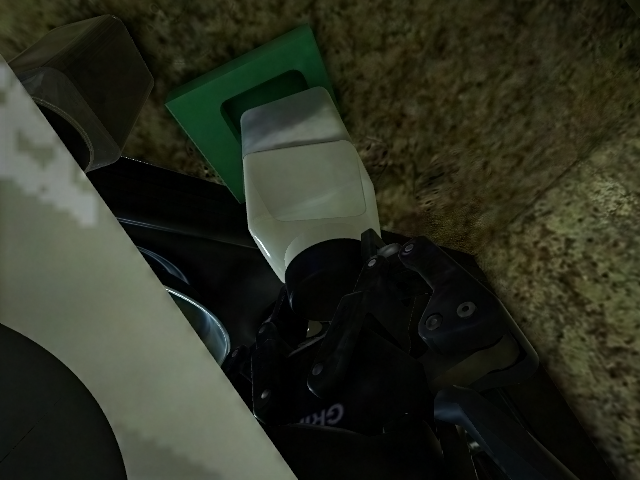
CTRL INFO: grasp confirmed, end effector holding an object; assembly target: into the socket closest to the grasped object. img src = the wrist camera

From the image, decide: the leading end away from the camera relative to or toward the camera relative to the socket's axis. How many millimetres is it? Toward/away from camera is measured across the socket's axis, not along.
away, 5.0 mm
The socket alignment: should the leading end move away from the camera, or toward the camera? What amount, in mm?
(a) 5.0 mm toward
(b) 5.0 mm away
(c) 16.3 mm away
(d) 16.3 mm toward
a
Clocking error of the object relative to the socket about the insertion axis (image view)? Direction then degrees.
CW 7 deg
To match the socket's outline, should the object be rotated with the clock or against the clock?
against
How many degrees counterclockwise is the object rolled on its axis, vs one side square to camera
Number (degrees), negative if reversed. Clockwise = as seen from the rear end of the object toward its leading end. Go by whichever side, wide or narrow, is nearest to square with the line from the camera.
3
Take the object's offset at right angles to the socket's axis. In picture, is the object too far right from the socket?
Yes
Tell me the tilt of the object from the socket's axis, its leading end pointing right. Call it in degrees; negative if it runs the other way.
-2
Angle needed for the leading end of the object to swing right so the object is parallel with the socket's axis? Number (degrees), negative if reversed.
2
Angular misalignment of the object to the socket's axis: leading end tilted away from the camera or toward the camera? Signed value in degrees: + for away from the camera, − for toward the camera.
-3
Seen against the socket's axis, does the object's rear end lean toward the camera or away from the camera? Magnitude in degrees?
away, 3°
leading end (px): [293, 136]
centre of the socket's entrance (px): [277, 126]
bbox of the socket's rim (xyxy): [214, 64, 331, 175]
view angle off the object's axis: 32°
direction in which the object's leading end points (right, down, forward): [-0.20, -0.73, 0.65]
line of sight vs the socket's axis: 26°
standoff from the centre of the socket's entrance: 13.7 mm
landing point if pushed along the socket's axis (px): [292, 128]
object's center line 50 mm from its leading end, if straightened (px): [301, 167]
